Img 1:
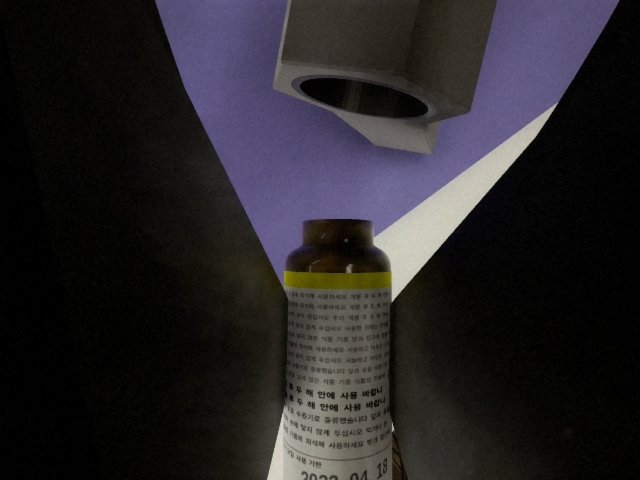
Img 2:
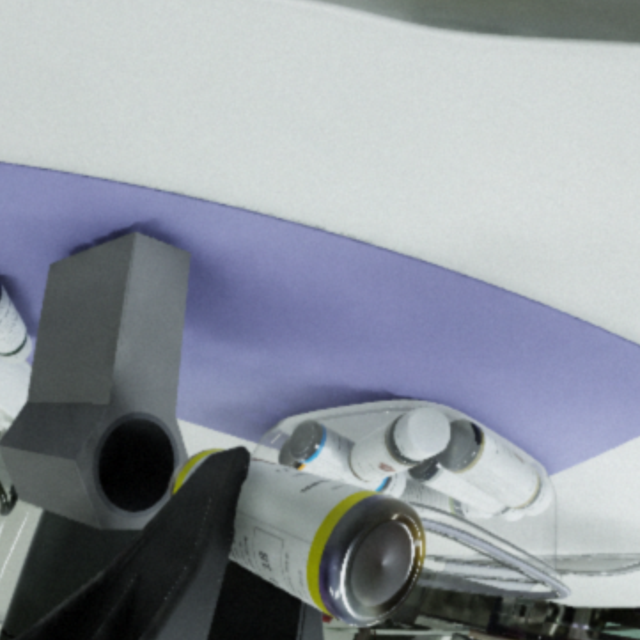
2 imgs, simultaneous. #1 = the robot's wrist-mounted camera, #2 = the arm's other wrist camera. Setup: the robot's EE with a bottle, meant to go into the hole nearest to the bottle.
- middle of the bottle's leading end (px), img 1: [337, 221]
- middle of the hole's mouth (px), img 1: [363, 100]
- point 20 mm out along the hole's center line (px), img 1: [344, 188]
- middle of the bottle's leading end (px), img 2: [195, 486]
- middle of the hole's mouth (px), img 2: [138, 465]
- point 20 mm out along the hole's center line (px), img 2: [180, 472]
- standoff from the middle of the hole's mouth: 28 mm
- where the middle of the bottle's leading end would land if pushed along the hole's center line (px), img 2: [135, 475]
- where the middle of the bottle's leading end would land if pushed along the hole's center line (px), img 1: [363, 96]
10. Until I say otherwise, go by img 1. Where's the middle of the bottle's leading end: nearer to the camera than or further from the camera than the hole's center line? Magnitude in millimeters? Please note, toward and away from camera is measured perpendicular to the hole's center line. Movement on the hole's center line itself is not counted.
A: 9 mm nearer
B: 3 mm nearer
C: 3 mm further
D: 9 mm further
B
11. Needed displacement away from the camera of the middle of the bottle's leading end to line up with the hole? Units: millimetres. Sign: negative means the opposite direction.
3
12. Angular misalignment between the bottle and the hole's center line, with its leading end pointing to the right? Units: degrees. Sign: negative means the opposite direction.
-12
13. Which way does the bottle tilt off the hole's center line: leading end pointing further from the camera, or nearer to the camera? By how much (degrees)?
further, 9°
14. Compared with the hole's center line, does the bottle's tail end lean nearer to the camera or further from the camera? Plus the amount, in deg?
nearer, 9°
